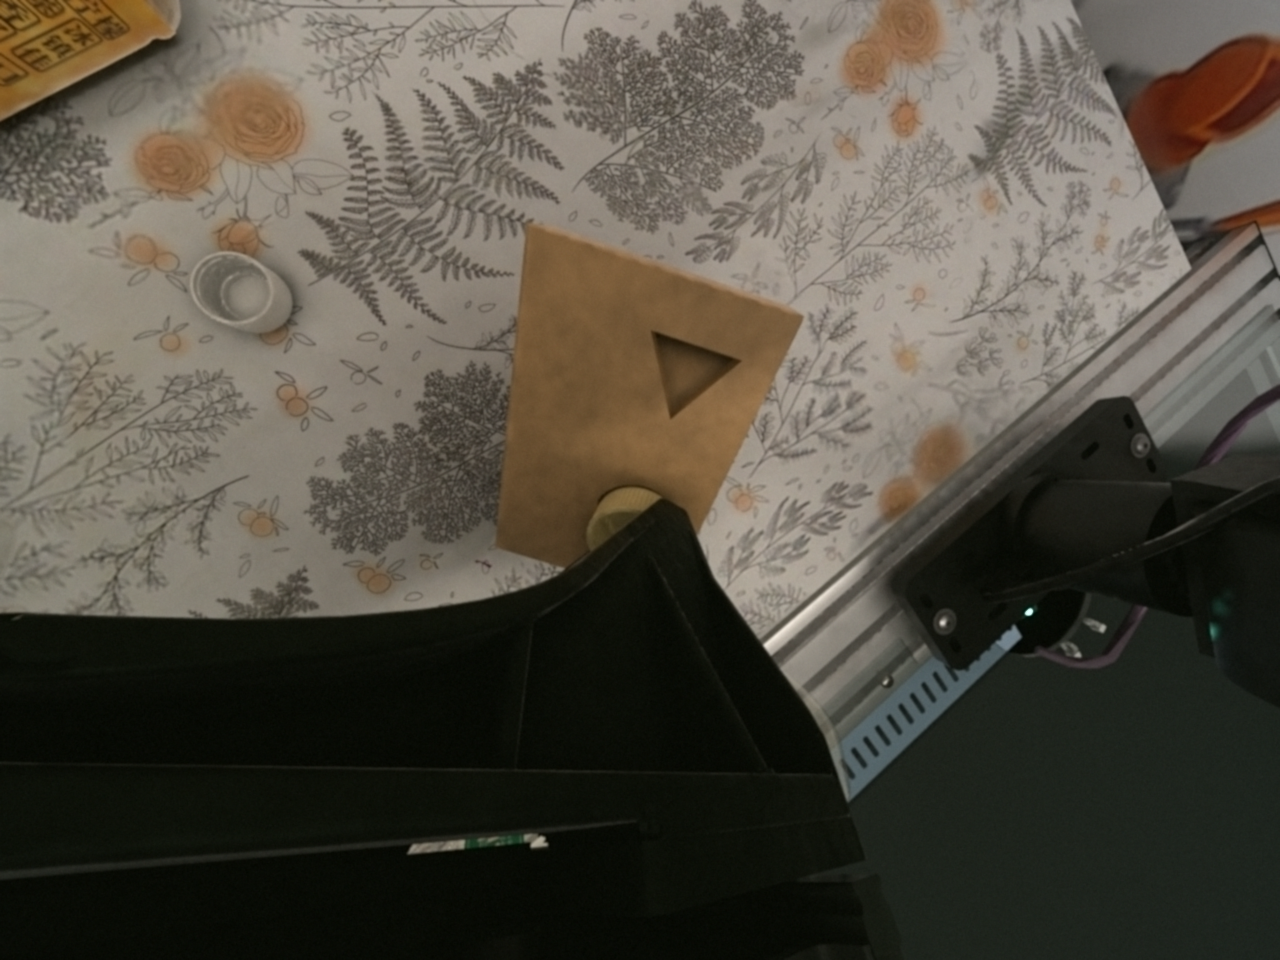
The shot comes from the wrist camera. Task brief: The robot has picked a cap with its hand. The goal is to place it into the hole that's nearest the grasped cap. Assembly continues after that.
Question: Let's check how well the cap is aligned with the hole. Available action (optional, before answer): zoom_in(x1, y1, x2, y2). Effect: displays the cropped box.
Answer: zoom_in(540, 430, 690, 580)
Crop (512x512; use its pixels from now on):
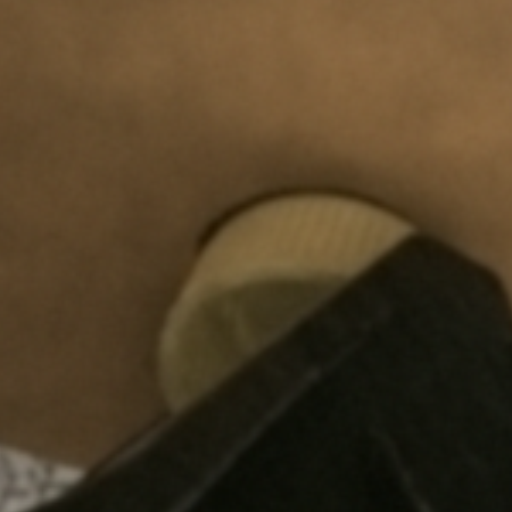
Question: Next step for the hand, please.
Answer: Swing the cap's rear end 2.9° right and 2.1° closer to the camera, pivoting on its leading end. Shift the cap 1 mm left and 4 mm farther from the camera. Then push it straight in.
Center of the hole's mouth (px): [322, 308]
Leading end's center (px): [332, 304]
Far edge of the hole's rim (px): [298, 413]
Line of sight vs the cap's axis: 40.4°
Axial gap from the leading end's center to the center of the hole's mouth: 4 mm
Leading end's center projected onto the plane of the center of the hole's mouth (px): [337, 282]
